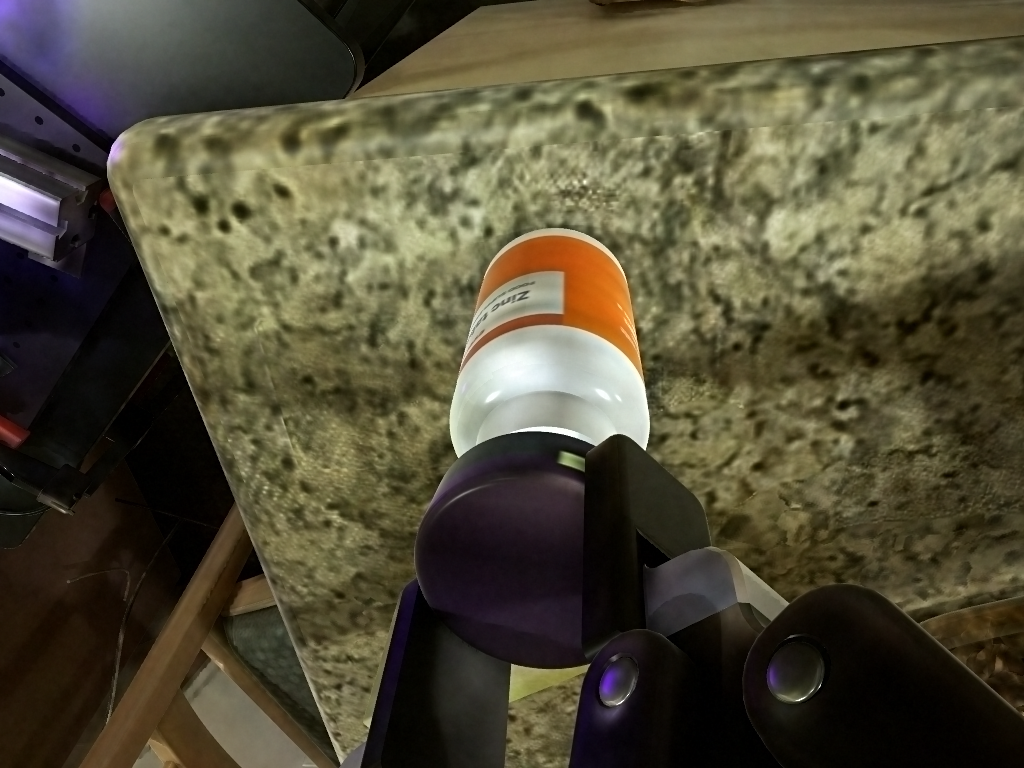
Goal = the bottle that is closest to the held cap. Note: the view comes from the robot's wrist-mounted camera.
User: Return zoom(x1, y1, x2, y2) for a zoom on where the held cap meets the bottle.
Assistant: zoom(220, 90, 770, 640)
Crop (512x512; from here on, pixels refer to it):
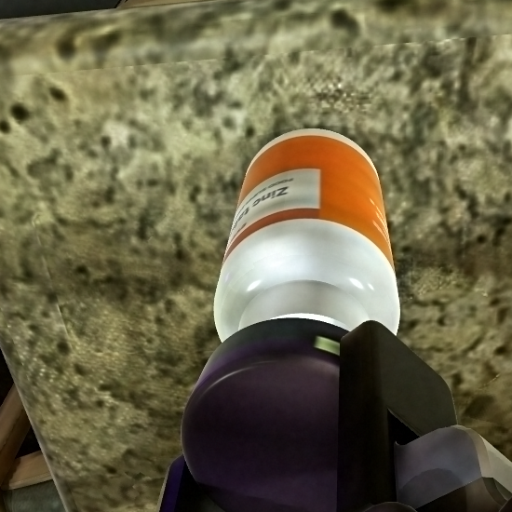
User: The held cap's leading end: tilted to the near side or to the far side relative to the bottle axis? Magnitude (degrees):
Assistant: far side, 7°
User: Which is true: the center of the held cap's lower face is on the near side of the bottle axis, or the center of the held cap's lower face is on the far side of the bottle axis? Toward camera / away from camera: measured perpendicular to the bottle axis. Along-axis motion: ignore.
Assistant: near side
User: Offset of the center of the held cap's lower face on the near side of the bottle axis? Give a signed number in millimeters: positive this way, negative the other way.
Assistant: 16.3
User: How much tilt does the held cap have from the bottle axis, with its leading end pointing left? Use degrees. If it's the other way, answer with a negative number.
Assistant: -7
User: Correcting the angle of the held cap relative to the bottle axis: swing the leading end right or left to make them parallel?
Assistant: left
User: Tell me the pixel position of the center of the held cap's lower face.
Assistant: (301,408)
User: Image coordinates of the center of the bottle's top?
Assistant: (303,370)
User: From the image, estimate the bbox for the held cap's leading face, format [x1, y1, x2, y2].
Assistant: [199, 316, 407, 489]
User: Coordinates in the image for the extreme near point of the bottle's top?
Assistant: (306,312)
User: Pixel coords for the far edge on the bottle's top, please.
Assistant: (301,422)
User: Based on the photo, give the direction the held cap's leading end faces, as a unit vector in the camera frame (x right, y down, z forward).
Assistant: [0.18, -0.42, 0.89]
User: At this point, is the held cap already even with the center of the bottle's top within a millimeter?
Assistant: no
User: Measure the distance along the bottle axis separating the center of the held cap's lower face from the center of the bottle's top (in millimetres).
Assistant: 29.7 mm
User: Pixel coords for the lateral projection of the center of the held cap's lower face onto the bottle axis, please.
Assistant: (299,468)
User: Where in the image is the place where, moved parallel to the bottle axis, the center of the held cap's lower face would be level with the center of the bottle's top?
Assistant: (305,315)
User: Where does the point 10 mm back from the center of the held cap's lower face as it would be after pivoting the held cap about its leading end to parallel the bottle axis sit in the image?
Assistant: (299,448)
